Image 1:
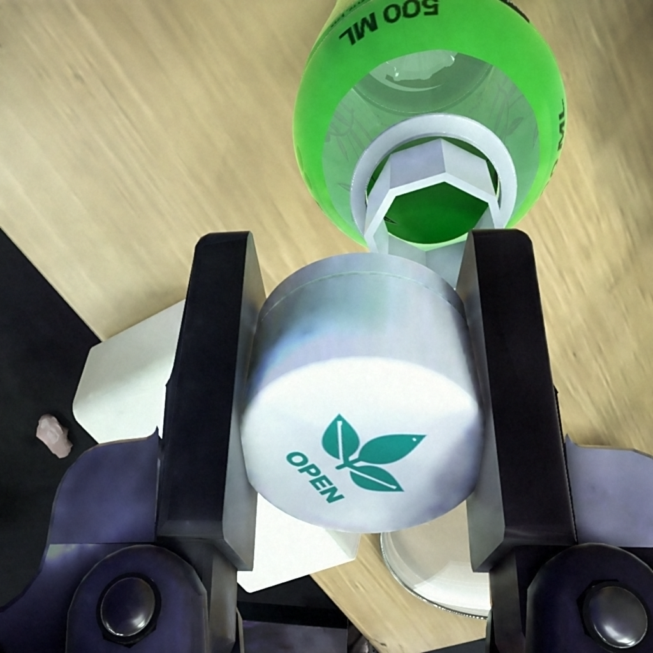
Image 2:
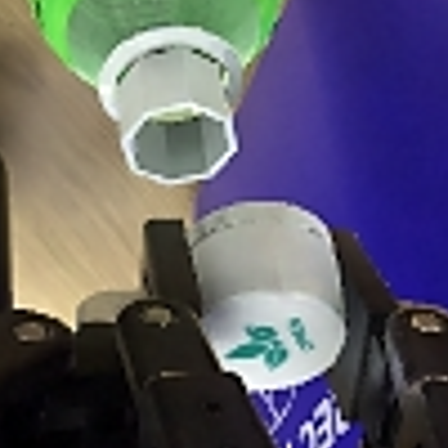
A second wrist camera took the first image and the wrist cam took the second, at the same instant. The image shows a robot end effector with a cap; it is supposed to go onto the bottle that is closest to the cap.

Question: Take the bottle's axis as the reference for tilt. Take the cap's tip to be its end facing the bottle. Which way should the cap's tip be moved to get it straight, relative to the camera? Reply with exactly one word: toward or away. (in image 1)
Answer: away
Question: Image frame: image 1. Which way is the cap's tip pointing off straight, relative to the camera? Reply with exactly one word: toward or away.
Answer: toward
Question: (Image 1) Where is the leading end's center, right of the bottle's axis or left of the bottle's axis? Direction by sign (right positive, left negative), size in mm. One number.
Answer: -11
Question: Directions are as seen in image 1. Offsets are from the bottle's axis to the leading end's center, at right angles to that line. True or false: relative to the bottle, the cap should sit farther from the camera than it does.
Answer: False
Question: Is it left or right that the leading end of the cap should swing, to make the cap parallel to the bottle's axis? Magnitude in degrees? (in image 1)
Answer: right, 3°
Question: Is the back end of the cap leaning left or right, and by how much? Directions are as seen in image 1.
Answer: Right, 3°
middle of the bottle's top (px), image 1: [435, 240]
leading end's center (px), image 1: [362, 342]
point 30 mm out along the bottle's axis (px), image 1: [445, 341]
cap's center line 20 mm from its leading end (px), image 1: [363, 454]
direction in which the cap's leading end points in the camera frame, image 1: [0.04, -0.62, 0.79]
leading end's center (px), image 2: [253, 256]
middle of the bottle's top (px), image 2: [179, 145]
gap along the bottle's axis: 29 mm
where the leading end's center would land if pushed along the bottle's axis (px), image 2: [233, 143]
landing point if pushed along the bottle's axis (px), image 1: [370, 245]
